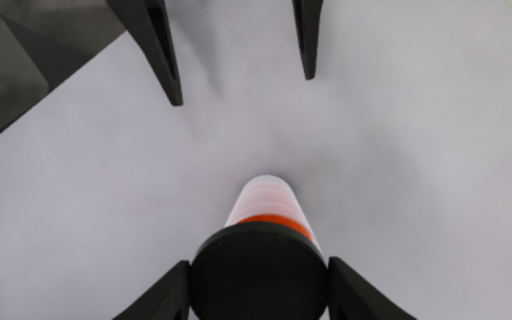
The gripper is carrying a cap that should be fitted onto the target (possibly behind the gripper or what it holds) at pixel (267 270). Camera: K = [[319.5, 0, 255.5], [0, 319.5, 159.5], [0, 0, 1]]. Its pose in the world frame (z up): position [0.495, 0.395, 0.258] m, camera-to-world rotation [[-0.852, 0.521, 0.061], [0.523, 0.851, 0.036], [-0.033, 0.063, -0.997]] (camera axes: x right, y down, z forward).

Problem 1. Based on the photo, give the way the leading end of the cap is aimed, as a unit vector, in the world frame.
[-0.14, -0.24, -0.96]
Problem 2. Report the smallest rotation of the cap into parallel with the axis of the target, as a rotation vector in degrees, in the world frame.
[14, -8, 0]
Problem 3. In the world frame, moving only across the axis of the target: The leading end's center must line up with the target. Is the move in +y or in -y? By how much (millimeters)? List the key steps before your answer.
Move right ≈ 3.1 mm, along [-0.84, 0.54, 0.00]
Move away from the camera ≈ 2.9 mm, along [0.54, 0.84, 0.00]
y: 3.1 × 0.54 + 2.9 × 0.84 = 4.1 mm
Answer: +y, 4.1 mm
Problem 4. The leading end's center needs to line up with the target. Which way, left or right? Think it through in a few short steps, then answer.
Leading end at [258, 281], target at [267, 270]
Gap along the axis ≈ 16.7 mm
Pushed straight on, it lands at [259, 262]
Its miss has a component of 7.9 px left
Scale that way ≈ 2.55 px/mm
Offset = 7.9 / 2.55 = 3.1 mm
Answer: right
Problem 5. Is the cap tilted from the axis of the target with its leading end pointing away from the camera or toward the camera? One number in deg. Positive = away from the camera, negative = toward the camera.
-16
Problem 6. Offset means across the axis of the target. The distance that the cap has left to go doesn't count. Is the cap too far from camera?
No
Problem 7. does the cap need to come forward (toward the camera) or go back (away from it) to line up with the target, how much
back, 2.9 mm
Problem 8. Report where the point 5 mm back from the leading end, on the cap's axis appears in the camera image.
[258, 292]
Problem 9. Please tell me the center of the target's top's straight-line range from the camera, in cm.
13.3 cm
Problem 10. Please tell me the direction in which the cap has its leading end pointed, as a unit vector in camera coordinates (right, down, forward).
[0.02, -0.34, 0.94]
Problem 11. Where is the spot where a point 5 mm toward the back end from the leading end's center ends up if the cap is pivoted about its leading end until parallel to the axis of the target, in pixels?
[258, 288]
